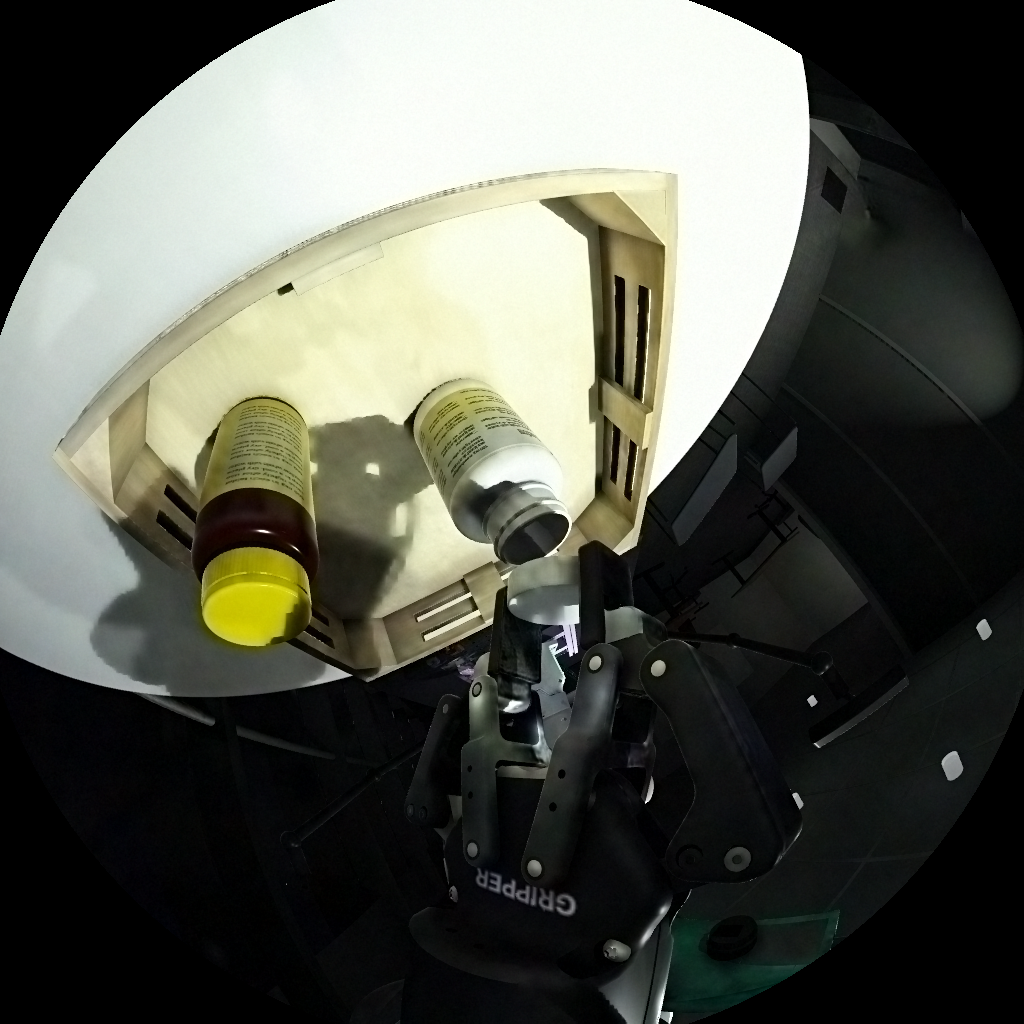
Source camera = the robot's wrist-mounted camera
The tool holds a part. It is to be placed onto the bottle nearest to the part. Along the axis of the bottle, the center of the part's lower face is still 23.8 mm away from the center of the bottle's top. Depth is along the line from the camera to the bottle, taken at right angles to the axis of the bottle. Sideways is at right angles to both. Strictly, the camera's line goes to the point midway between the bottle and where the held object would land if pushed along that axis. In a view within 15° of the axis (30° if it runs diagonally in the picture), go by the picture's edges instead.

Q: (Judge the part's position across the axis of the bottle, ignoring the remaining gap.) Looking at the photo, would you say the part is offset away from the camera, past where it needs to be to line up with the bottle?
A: No
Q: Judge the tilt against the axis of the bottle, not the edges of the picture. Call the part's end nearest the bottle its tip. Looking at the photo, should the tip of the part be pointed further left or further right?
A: It should be pointed further left.
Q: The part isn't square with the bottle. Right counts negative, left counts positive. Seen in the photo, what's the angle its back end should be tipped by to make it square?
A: -27.0°
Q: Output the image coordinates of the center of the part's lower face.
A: (560, 581)
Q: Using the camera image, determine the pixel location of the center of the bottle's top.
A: (537, 540)
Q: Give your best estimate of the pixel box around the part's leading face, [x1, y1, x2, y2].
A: [508, 554, 612, 601]
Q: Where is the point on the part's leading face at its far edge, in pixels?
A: (570, 600)
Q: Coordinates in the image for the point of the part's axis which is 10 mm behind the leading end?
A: (561, 605)
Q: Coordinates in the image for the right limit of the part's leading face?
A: (612, 572)
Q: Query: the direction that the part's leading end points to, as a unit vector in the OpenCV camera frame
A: [0.03, -0.80, 0.60]
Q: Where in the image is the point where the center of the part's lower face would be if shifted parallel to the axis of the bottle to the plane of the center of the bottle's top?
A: (531, 537)
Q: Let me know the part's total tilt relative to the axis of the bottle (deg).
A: 27.8 deg
